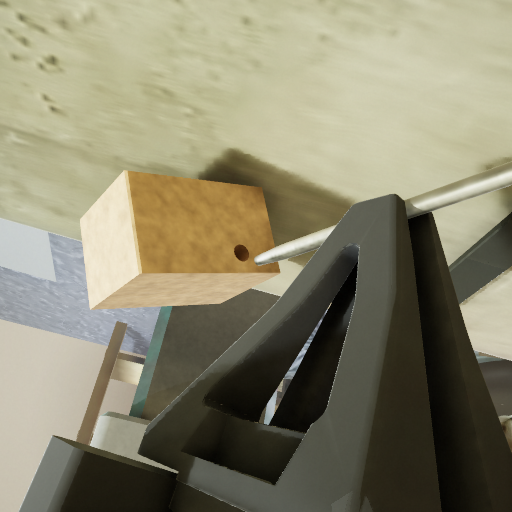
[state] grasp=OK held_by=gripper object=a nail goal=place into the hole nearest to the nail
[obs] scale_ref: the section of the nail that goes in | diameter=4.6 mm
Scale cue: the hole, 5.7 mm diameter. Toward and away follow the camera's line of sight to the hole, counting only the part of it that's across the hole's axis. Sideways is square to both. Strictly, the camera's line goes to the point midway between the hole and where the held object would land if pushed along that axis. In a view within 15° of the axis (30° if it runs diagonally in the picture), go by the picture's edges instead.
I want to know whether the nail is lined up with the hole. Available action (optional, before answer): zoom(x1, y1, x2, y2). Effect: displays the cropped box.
zoom(210, 210, 330, 330)
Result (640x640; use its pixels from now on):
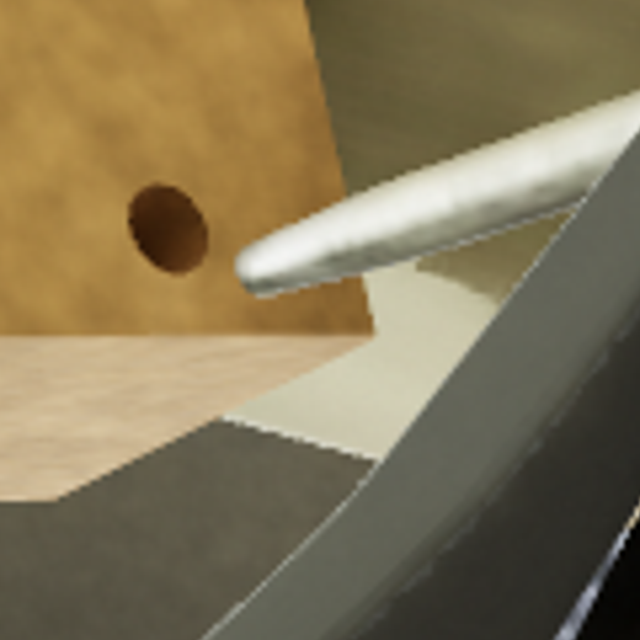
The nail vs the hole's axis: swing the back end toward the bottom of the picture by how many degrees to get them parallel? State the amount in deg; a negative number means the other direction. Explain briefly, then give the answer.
Leading end at (256, 270)
20 mm back along its center line: (491, 189)
If it were straight, that would be at (475, 149)
The difference has a component of 42.2 px toward the bottom of the picture
At about 18.44 px/mm, that's 42.2 / 18.44 = 2.3 mm
Its back end leans asin(2.3 / 20) = 7° that way, so its leading end points toward the top of the picture
So: -7
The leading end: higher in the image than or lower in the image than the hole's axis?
lower
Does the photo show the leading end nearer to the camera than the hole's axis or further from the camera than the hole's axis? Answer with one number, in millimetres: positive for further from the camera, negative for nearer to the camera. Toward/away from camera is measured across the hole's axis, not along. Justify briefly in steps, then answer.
Leading end at (256, 270), hole at (168, 229)
Gap along the axis ≈ 1.9 mm
Pushed straight in, it lands at (238, 280)
Its miss has a component of 34.5 px further from the camera
Scale that way ≈ 12.49 px/mm
Offset = 34.5 / 12.49 = 2.8 mm
So: 2.8
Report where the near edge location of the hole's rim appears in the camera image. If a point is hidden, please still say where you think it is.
(136, 247)
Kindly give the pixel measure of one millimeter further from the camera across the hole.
12.6
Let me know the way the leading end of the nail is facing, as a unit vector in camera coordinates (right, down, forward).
[-0.63, 0.23, 0.74]
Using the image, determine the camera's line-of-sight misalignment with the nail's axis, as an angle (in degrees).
42°
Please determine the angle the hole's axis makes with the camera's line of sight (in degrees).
42°
